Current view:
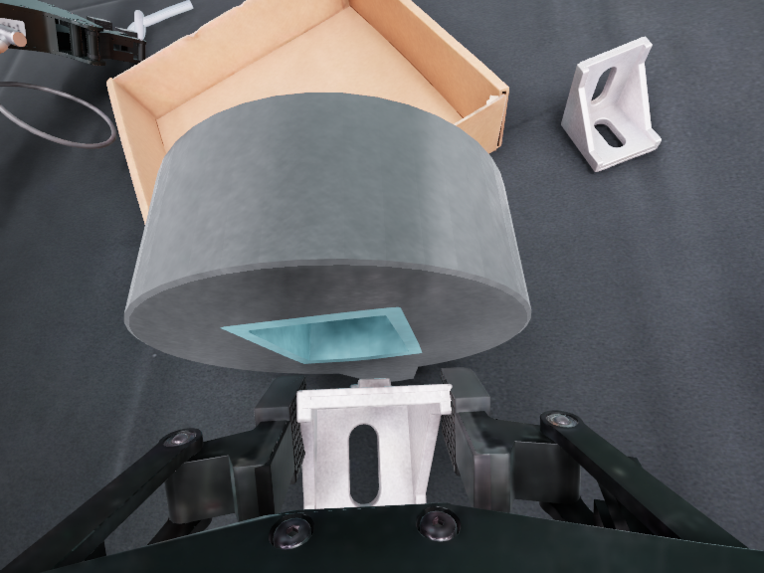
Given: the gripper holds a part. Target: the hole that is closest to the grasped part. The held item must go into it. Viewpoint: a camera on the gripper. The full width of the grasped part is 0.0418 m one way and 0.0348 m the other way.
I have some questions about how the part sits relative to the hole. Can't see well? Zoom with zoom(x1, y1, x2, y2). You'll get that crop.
zoom(180, 170, 550, 540)
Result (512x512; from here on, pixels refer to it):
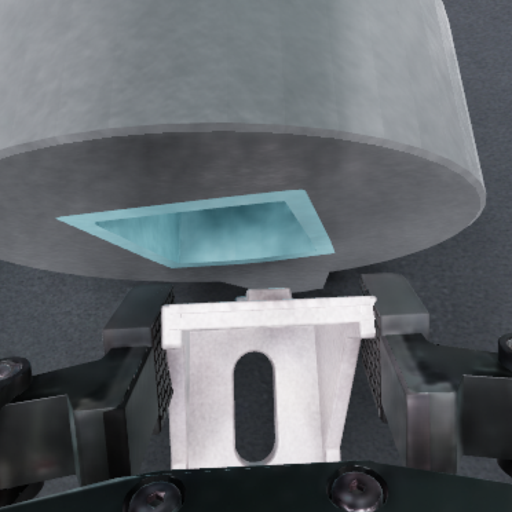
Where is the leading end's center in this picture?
(258, 292)
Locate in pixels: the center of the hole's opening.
(222, 239)
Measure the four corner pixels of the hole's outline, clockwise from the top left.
(89, 222), (284, 200), (319, 252), (181, 265)
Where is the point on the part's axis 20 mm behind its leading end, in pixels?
(262, 402)
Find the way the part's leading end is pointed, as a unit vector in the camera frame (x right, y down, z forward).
[-0.05, -0.96, 0.29]
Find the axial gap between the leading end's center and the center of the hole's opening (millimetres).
12
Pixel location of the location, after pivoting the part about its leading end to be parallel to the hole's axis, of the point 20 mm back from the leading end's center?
(262, 403)
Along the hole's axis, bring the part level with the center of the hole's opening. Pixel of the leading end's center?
(257, 236)
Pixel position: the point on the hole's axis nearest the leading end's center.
(222, 295)
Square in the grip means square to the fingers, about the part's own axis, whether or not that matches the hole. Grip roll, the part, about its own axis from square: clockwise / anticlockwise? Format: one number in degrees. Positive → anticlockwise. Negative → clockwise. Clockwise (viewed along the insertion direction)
-8.6
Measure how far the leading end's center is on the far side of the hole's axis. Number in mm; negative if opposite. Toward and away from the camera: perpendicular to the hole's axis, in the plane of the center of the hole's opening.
-2
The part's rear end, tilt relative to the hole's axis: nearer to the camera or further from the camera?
further
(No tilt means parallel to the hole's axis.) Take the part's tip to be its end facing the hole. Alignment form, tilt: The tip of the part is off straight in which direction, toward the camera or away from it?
The tip is off straight by 5.8° toward the camera.
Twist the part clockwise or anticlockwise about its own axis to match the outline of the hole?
anticlockwise
